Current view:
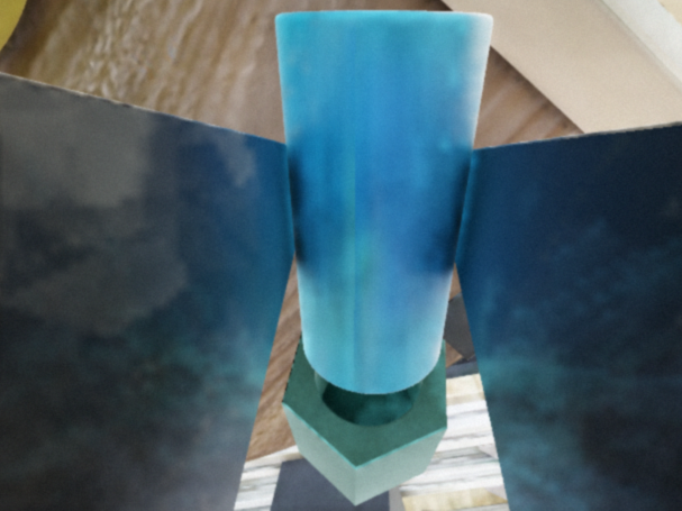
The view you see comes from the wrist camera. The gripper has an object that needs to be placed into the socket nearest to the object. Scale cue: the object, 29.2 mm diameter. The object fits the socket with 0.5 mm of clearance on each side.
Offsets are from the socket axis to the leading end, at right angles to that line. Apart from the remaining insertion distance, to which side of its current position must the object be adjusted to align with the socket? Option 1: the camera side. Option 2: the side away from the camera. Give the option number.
2
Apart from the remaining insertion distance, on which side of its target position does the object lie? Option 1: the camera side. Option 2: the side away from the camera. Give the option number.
1
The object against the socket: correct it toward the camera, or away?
away
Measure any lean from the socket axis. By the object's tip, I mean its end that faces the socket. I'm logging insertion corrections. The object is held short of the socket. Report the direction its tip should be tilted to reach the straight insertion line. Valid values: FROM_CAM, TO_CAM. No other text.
FROM_CAM
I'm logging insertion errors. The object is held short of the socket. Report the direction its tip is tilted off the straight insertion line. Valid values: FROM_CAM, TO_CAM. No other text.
TO_CAM
